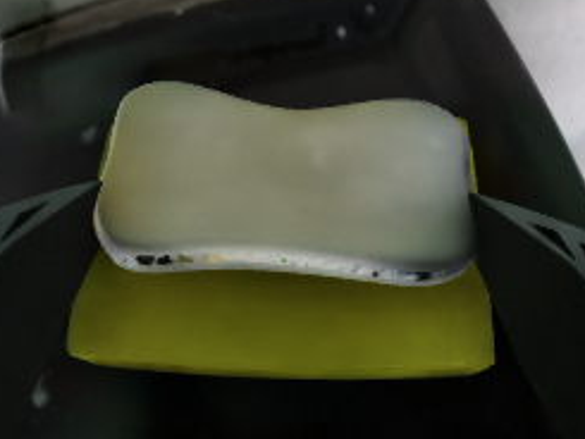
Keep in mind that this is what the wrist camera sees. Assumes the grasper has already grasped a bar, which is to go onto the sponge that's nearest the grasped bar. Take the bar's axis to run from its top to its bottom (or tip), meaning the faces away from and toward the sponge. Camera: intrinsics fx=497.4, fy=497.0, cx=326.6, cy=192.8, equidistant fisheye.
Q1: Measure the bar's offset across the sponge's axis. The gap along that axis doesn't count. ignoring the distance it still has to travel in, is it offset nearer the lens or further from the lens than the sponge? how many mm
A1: further from the lens, 4.8 mm
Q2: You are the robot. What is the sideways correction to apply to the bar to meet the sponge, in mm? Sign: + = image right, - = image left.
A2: -5.3 mm
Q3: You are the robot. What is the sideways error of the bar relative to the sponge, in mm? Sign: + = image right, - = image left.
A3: +5.3 mm
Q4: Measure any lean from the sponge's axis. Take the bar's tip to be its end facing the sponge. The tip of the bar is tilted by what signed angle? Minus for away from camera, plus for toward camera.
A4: +3°
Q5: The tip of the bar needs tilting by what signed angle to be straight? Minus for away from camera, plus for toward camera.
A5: -3°
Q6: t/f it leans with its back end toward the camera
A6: false
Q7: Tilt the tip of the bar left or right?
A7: Right
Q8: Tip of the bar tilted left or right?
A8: Left
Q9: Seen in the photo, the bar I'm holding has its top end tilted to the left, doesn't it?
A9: No
